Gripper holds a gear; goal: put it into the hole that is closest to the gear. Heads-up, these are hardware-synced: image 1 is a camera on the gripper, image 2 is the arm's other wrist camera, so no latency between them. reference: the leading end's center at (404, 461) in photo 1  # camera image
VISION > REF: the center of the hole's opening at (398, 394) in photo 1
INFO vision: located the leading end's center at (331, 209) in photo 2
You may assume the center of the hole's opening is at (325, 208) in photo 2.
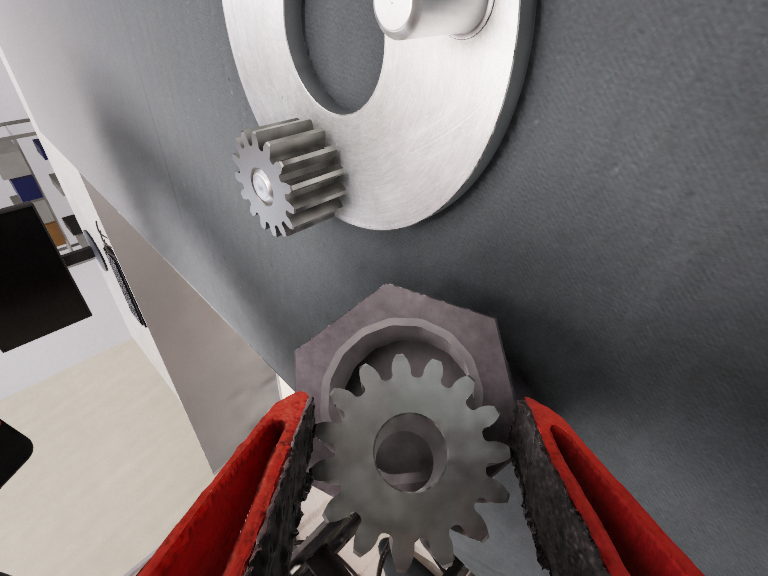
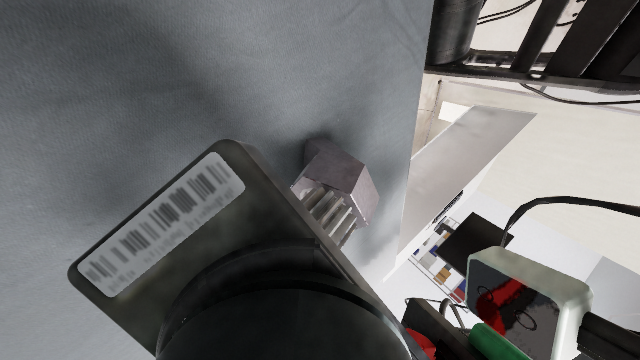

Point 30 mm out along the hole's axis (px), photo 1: (378, 367)
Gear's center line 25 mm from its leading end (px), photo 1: (410, 451)
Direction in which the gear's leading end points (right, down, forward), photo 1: [-0.01, 0.45, 0.89]
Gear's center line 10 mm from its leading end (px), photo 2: (323, 219)
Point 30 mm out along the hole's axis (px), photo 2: (308, 239)
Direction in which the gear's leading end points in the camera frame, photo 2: [0.60, -0.57, 0.56]
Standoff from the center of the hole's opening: 7.9 mm
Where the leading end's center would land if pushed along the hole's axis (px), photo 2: (336, 201)
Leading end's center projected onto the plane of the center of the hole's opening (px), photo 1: (408, 463)
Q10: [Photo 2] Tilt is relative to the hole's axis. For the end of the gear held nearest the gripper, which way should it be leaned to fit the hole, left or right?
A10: right
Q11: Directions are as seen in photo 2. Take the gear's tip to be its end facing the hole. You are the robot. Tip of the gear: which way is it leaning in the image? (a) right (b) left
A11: a
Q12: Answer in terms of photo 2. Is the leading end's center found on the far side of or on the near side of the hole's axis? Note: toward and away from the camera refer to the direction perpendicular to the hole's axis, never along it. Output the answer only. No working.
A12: Near side
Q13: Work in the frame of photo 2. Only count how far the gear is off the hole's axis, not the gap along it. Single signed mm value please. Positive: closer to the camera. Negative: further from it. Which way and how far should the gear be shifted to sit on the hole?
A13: -18.6
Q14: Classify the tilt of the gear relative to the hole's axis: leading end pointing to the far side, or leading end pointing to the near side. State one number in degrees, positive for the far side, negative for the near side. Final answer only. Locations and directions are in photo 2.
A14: 4
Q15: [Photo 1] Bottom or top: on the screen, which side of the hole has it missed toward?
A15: bottom
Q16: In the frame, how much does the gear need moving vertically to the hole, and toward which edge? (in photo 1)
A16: 19.1 mm, toward the top edge
